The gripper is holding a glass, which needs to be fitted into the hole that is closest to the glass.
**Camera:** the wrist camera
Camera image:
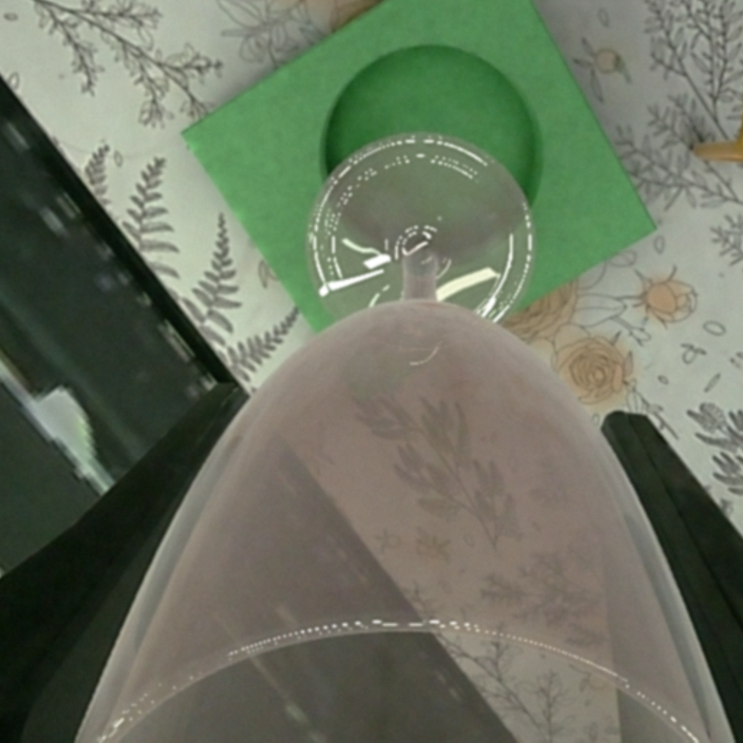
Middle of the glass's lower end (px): [420, 247]
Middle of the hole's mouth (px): [431, 159]
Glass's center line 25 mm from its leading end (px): [420, 268]
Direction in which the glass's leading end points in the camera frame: [0.00, -0.27, 0.96]
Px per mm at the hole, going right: 3.2
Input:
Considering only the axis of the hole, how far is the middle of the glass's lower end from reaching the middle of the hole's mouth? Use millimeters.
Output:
Can't tell exactly from nearly end-on: roughly 0 to 25 mm. A side view would settle it.
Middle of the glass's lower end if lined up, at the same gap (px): [432, 165]
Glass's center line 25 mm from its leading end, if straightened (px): [421, 266]
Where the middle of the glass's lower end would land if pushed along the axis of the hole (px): [420, 237]
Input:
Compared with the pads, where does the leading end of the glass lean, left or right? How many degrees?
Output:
2° left
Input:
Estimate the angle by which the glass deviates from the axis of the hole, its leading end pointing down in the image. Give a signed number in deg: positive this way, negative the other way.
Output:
-1
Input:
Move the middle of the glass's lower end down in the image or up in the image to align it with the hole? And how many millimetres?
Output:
24.9 mm up
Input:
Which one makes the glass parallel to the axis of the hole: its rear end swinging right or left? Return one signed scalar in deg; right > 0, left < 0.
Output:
1
